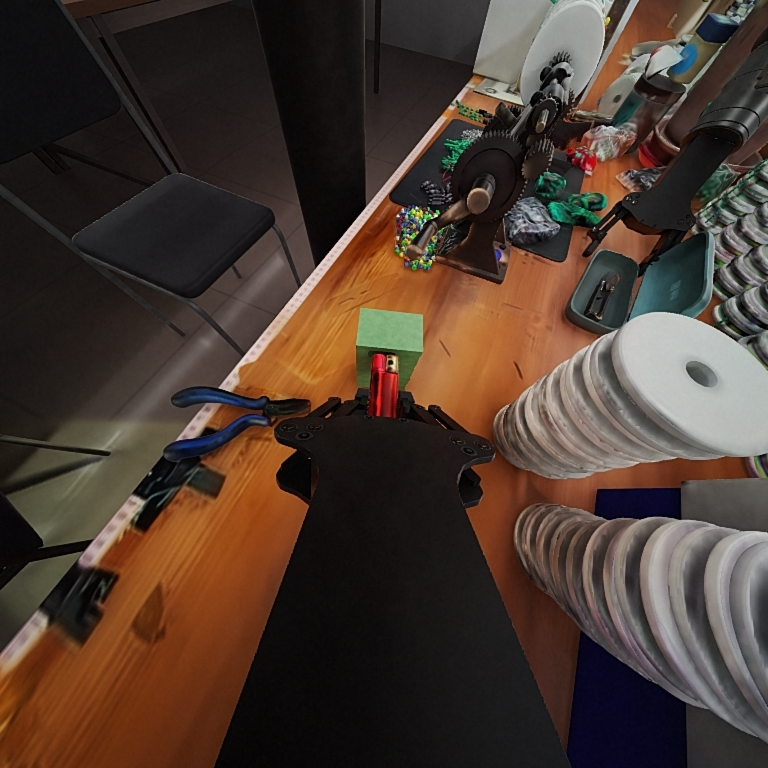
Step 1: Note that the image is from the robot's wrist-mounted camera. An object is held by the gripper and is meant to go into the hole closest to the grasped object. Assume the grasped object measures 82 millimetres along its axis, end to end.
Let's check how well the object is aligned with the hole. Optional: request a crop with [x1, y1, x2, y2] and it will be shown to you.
[310, 320, 430, 440]
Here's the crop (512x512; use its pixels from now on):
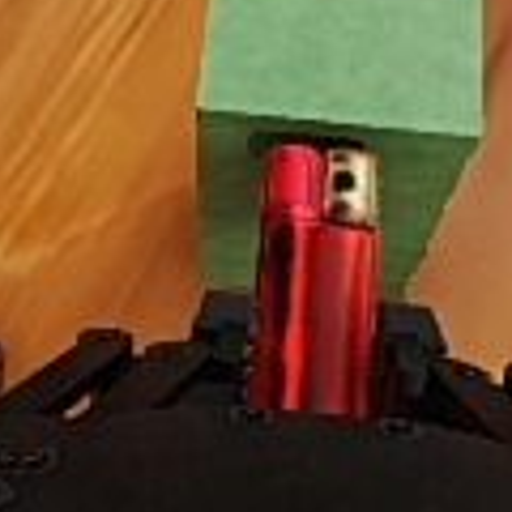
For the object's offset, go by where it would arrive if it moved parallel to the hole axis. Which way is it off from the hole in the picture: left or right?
Right
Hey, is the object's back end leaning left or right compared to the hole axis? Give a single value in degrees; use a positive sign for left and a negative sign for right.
0.6
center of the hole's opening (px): [305, 149]
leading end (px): [323, 156]
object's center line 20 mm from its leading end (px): [316, 253]
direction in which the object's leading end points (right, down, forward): [0.07, -0.91, 0.41]
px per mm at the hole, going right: 5.3
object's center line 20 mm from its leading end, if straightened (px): [317, 254]
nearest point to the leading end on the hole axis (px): [305, 159]
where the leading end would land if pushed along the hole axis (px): [324, 145]
